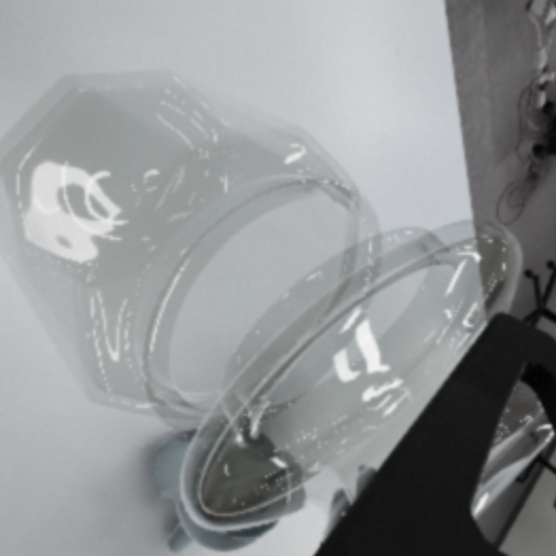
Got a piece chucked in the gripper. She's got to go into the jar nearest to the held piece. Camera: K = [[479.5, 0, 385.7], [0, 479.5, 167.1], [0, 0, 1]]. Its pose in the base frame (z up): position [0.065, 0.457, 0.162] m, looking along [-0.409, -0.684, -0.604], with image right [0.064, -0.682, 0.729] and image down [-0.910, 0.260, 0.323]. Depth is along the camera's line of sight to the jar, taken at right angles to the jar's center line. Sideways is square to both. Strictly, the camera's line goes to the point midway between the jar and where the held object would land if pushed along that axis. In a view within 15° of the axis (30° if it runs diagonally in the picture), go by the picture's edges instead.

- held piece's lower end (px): [341, 321]
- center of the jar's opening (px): [287, 308]
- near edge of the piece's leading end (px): [289, 284]
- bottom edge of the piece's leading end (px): [236, 413]
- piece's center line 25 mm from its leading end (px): [398, 399]
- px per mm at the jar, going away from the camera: 1.8
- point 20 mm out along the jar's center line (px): [325, 339]
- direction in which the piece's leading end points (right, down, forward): [-0.61, -0.59, 0.53]
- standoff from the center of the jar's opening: 36 mm
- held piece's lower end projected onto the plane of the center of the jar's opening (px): [264, 262]

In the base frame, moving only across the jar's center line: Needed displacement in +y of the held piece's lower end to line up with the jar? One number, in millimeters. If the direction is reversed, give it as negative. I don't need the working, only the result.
-9

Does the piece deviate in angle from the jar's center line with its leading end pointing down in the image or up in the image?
up

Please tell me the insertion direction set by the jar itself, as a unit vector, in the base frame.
[0.00, 0.00, -1.00]

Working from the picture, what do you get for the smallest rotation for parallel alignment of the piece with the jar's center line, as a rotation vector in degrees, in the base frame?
[6, 16, 0]

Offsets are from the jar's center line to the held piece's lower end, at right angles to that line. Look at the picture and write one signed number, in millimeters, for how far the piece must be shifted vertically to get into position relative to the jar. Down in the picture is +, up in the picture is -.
+7 mm

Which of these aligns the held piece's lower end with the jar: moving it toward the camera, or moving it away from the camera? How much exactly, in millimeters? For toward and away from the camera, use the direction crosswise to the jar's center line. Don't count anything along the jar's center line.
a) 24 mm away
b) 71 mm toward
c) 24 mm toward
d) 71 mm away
a
